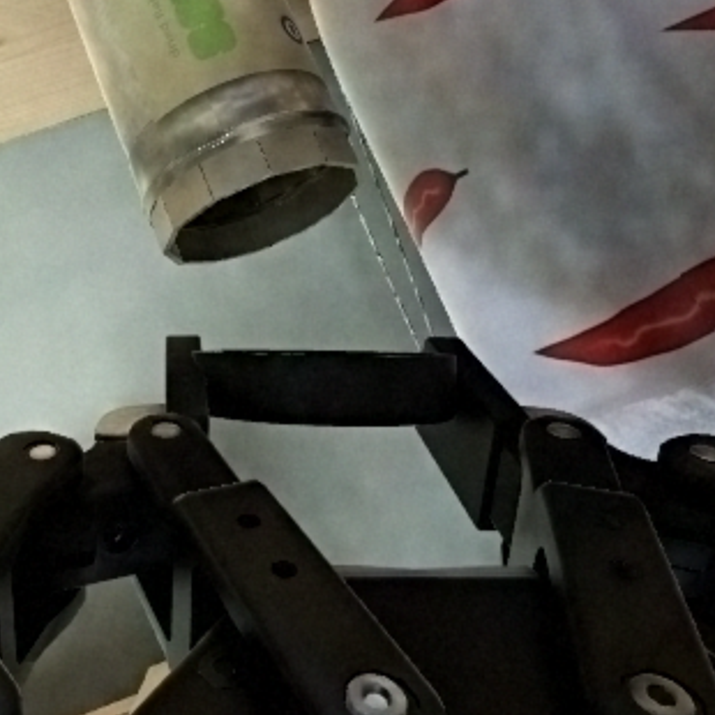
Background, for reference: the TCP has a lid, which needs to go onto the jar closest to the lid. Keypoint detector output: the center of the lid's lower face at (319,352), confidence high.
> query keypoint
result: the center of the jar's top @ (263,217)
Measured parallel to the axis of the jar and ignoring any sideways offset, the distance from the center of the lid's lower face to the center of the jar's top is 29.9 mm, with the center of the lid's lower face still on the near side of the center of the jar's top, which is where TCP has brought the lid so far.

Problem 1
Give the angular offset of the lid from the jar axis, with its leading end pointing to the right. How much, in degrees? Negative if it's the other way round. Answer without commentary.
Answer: 23
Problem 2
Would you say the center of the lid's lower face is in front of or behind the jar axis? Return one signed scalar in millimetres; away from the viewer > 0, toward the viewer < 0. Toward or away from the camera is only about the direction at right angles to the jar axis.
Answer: 0
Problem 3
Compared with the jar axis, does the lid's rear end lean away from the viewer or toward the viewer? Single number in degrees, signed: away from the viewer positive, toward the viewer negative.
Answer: 9
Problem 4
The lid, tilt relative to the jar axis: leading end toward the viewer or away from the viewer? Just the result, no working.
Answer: Toward
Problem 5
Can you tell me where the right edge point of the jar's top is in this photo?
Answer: (365,175)
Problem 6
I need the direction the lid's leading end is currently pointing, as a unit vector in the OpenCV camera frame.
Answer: [0.01, -1.00, 0.07]
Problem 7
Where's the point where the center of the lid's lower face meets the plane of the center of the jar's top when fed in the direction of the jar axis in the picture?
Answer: (263,218)
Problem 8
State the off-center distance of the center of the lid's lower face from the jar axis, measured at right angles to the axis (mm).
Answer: 0 mm
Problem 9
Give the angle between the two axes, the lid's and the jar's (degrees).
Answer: 24°
